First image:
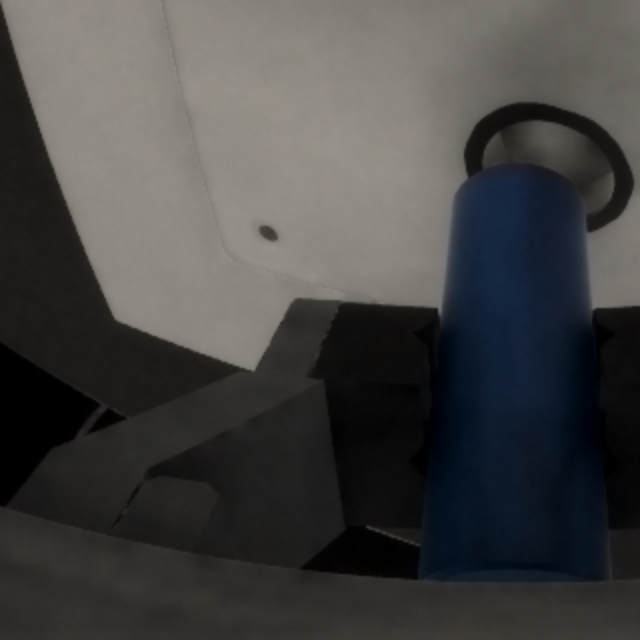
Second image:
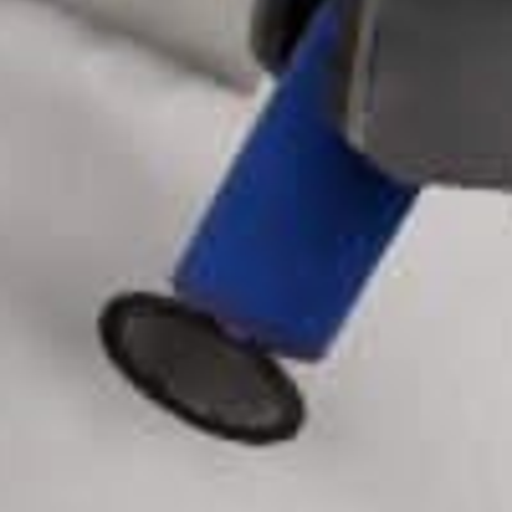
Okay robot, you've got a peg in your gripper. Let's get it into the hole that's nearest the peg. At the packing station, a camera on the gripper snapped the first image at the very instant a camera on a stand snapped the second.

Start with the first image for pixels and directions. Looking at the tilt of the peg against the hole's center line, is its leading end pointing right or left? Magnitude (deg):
left, 14 degrees
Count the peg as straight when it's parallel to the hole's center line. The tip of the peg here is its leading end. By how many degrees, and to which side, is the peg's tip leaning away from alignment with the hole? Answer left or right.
14 degrees, left
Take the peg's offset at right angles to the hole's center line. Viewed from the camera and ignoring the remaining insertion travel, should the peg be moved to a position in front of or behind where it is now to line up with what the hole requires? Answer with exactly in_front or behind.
in_front
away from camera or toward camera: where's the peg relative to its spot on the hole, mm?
away from camera, 0.9 mm
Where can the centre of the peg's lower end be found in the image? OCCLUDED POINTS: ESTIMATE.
(518, 209)
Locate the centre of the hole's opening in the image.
(547, 174)
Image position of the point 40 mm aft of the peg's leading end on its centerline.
(517, 502)
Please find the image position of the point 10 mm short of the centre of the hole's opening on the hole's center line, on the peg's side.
(528, 226)
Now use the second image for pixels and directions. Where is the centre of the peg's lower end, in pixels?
(244, 321)
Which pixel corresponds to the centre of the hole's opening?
(204, 365)
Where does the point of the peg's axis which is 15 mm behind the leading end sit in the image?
(324, 177)
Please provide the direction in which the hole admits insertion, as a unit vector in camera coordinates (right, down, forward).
[-0.54, 0.69, 0.47]
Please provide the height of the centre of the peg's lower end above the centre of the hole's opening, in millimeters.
7.0 mm
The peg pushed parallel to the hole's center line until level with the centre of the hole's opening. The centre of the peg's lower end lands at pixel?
(208, 378)
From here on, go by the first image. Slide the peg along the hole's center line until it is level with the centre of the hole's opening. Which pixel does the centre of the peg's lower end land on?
(532, 174)
